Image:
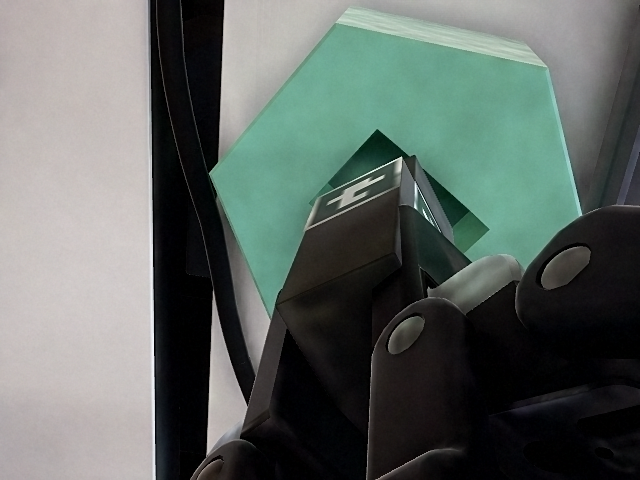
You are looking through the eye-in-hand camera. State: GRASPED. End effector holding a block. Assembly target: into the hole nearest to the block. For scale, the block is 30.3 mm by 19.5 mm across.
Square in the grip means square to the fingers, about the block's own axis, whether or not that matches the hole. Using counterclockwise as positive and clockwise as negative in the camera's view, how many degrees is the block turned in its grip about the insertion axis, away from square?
-14°
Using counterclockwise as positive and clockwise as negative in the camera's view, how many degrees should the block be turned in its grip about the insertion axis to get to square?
+14°
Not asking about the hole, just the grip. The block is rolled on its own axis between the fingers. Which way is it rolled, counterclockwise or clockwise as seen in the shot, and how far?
Clockwise, 14°
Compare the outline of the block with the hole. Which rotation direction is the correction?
Counterclockwise
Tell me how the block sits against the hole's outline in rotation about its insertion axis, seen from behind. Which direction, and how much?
Clockwise, 21 degrees
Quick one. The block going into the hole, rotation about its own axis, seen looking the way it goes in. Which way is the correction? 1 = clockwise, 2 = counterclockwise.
2
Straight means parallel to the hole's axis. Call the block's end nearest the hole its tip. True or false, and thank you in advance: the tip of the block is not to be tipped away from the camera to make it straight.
True
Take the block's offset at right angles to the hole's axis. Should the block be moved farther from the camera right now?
Yes
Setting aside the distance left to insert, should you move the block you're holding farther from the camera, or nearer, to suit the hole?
Farther
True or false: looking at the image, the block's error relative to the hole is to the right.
False
